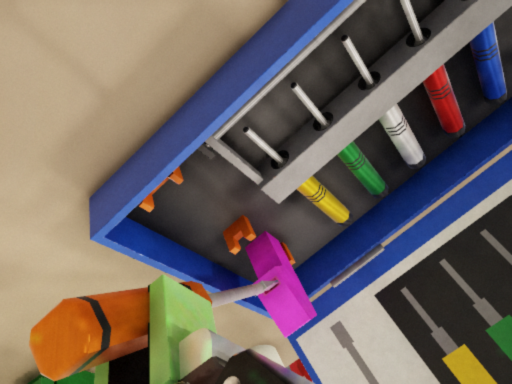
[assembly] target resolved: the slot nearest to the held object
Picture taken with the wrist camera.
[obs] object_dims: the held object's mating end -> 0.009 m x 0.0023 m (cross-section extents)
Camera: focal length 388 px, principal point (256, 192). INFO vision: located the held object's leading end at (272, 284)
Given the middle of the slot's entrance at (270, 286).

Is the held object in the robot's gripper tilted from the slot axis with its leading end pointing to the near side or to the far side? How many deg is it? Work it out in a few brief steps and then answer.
Leading end at (272, 284)
50 mm back along its center line: (241, 292)
If it were straight, that would be at (240, 293)
The difference has a component of 1.4 px to the near side
At about 1.78 px/mm, that's 1.4 / 1.78 = 0.8 mm
Its tail end leans asin(0.8 / 50) = 1° that way, so its leading end points to the far side
Answer: 1° to the far side
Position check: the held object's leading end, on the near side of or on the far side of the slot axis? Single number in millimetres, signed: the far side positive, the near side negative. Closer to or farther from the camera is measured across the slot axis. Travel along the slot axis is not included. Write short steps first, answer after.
Leading end at (272, 284), slot at (270, 286)
Gap along the axis ≈ 2.4 mm
Pushed straight in, it lands at (274, 284)
Its miss has a component of 4.1 px to the near side
Scale that way ≈ 1.47 px/mm
Offset = 4.1 / 1.47 = 2.8 mm
Answer: -2.8
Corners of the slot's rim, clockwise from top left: (261, 288), (274, 277), (279, 284), (265, 294)
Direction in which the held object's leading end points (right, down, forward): [0.36, 0.14, 0.92]
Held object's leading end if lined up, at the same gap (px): (269, 286)
